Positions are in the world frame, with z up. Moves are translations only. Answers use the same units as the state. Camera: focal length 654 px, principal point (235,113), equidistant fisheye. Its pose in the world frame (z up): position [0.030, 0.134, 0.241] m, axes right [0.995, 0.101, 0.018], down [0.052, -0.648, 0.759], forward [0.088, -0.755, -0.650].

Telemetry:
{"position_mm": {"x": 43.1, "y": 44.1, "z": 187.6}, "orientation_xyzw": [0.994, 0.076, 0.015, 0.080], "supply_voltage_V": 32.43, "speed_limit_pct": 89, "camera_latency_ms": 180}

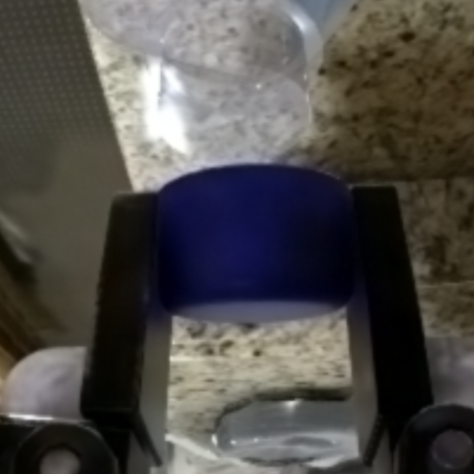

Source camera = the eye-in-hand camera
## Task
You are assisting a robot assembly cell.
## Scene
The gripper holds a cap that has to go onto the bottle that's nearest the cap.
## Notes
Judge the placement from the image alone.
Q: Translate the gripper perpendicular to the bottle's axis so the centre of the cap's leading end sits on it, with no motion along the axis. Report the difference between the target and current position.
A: {"x": -3.2, "y": 4.0, "z": 0.0}
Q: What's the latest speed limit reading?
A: 89%
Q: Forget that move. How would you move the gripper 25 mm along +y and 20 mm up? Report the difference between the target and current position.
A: {"x": 0.0, "y": 25.0, "z": 20.0}
